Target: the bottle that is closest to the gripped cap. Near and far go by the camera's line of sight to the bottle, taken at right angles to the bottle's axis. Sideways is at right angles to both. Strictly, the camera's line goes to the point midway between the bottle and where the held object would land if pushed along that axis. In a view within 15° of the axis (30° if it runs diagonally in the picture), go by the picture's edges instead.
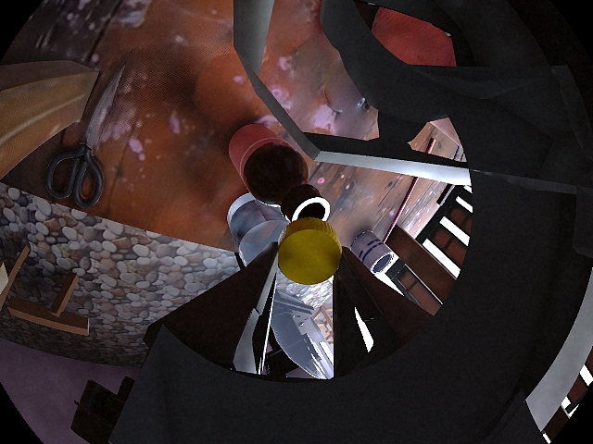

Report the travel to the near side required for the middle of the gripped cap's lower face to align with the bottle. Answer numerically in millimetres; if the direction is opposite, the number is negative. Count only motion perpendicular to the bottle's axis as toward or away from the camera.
-6
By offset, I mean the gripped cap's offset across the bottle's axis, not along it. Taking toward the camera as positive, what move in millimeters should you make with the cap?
-6 mm
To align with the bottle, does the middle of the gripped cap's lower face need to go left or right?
right
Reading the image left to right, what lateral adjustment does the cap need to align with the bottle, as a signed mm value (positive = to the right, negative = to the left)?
+11 mm
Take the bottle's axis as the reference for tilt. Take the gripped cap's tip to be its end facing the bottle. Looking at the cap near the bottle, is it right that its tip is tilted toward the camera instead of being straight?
No
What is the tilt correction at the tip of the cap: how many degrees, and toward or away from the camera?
31° toward the camera
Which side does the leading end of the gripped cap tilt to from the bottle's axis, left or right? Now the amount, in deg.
right, 11°
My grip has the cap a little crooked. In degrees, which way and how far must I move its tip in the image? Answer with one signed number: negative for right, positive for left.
11°
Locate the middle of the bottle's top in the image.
(311, 216)
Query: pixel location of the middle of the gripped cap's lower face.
(308, 245)
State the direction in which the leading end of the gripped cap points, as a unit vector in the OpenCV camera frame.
[0.02, -0.34, 0.94]
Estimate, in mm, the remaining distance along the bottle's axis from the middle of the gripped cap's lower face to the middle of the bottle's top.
21 mm
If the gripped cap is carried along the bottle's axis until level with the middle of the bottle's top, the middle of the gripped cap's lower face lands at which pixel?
(291, 221)
